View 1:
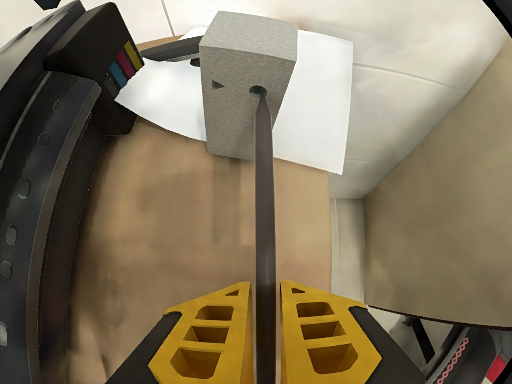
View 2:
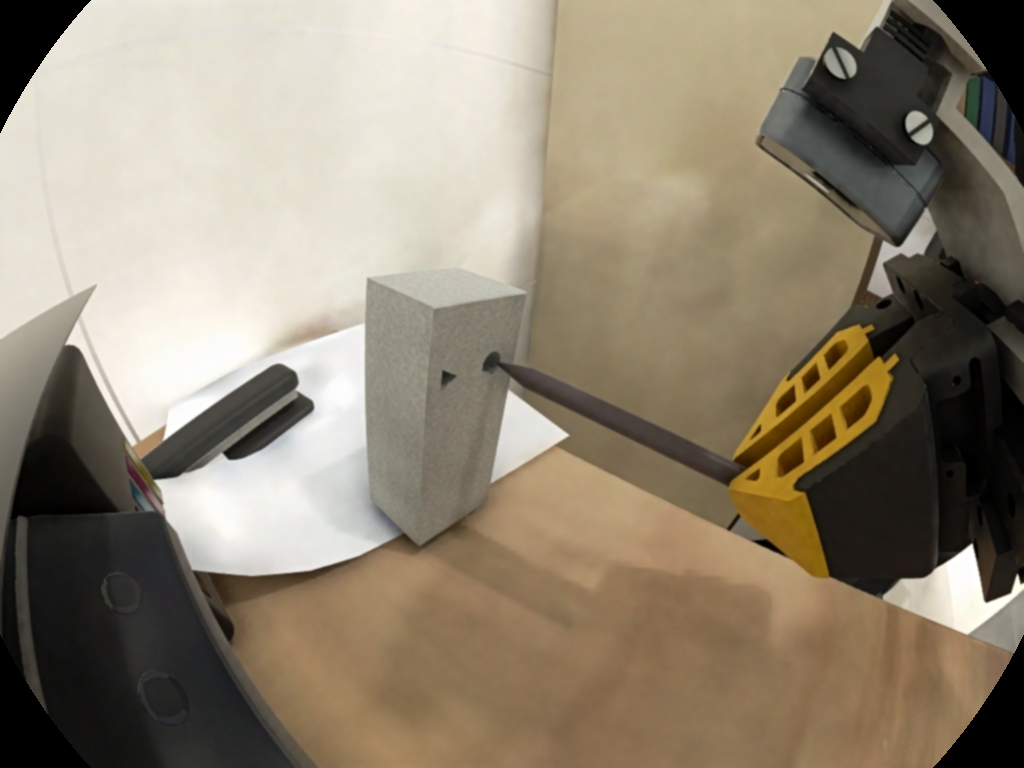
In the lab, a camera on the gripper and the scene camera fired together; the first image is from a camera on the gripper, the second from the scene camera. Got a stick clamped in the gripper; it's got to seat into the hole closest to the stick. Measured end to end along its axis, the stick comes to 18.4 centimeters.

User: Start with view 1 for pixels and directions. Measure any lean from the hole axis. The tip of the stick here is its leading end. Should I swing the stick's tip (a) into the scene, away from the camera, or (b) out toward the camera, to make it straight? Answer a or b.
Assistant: a

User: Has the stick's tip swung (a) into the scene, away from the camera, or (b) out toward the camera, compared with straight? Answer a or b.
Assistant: b

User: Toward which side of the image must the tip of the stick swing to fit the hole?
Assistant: Right

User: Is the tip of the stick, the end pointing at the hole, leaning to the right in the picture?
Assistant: No

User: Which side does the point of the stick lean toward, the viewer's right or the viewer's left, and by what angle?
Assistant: The viewer's left, 8°

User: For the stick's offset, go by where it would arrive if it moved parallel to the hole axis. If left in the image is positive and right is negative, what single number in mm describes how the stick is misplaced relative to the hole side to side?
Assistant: -2.4 mm

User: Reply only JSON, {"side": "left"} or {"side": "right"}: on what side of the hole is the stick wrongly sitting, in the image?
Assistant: {"side": "right"}

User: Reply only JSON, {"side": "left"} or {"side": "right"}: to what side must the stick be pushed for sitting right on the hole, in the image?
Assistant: {"side": "left"}
